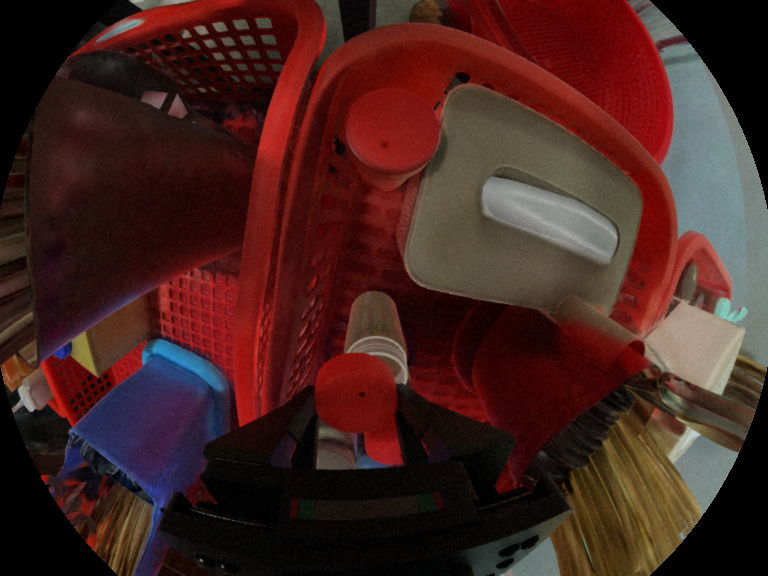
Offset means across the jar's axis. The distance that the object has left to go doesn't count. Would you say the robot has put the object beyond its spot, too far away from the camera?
Yes
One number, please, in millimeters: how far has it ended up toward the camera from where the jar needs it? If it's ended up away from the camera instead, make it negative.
-2 mm
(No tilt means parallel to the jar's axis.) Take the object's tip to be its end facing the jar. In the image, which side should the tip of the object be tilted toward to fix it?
Right
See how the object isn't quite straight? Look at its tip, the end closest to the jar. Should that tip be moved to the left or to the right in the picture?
Right
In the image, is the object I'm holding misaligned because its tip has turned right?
No
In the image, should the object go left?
No
